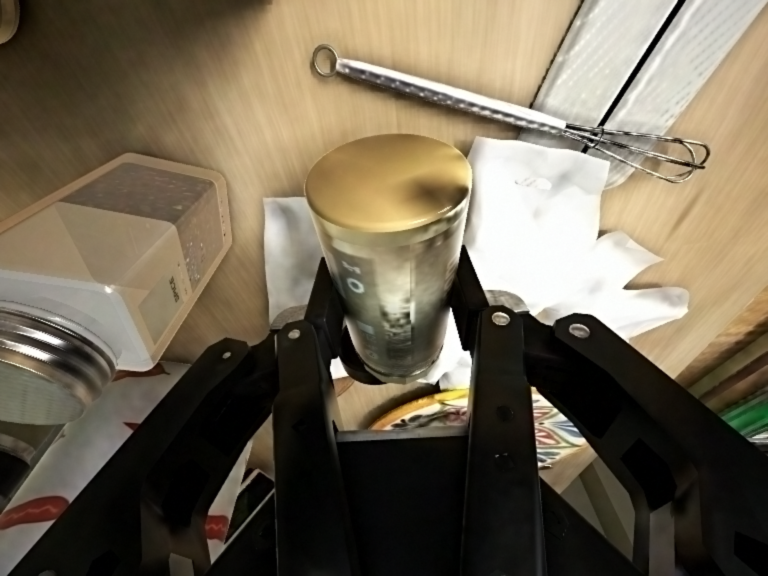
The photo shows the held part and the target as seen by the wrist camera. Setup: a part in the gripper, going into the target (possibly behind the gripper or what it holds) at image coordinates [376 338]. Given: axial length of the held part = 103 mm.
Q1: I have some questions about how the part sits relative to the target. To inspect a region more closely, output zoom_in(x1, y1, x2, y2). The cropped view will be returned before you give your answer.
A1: zoom_in(220, 100, 630, 510)
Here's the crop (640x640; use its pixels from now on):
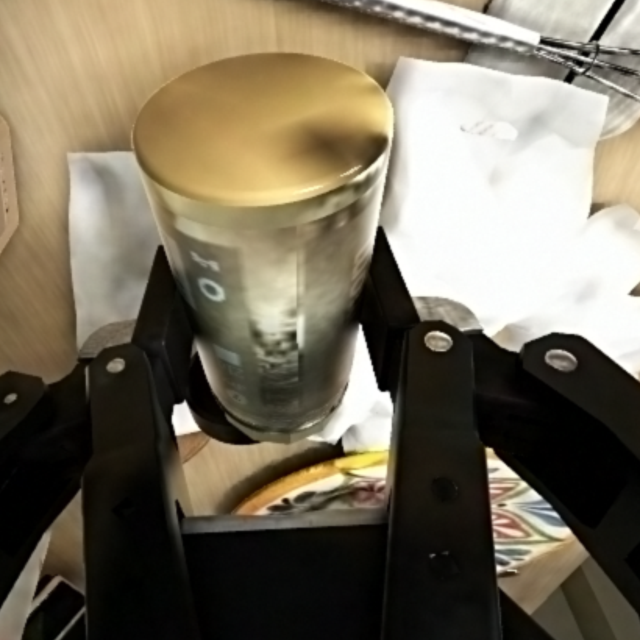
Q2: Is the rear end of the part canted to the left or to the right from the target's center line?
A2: right
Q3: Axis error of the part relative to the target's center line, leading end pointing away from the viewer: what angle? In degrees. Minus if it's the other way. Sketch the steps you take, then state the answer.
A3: Leading end at (279, 382)
50 mm back along its center line: (273, 294)
If it were straight, that would be at (259, 268)
The difference has a component of 24.6 px toward the viewer
At about 2.17 px/mm, that's 24.6 / 2.17 = 11.3 mm
Its rear end leans asin(11.3 / 50) = 13° that way, so its leading end points away from the viewer
Answer: 13
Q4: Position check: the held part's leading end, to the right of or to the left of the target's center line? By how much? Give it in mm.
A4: 12.0 mm right
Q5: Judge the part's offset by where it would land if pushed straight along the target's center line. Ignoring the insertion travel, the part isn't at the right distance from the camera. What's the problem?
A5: It's too close to the camera.
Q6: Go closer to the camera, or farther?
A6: Farther.
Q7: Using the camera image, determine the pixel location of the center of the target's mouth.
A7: (244, 371)
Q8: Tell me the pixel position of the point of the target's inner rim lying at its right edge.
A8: (301, 358)
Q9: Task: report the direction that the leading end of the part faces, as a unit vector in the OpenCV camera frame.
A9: [0.08, 0.62, 0.78]
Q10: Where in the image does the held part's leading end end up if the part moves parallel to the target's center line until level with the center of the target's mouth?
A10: (283, 401)
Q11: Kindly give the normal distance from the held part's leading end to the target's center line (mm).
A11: 22.1
